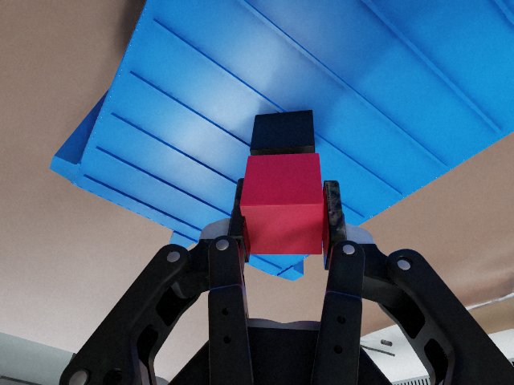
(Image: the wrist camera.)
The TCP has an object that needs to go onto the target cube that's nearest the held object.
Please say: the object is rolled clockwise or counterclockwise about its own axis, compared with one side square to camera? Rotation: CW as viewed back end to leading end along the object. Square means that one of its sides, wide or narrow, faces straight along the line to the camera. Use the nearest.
counterclockwise
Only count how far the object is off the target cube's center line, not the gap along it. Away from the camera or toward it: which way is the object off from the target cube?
toward
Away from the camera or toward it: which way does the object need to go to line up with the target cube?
away
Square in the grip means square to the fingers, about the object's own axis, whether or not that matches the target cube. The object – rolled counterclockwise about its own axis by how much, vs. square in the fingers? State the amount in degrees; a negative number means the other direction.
1
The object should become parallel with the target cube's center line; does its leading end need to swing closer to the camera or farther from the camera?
closer
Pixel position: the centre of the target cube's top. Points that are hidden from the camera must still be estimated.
(284, 171)
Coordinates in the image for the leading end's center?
(285, 180)
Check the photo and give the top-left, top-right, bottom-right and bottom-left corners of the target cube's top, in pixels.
(249, 149), (315, 144), (317, 192), (258, 194)
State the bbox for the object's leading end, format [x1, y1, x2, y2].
[247, 152, 319, 204]
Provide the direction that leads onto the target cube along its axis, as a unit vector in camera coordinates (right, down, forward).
[0.08, -0.71, 0.70]
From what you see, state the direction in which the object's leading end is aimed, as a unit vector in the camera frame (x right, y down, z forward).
[0.08, -0.69, 0.72]
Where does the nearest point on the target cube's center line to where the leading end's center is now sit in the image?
(284, 188)
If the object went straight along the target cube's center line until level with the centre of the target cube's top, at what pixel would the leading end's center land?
(285, 164)
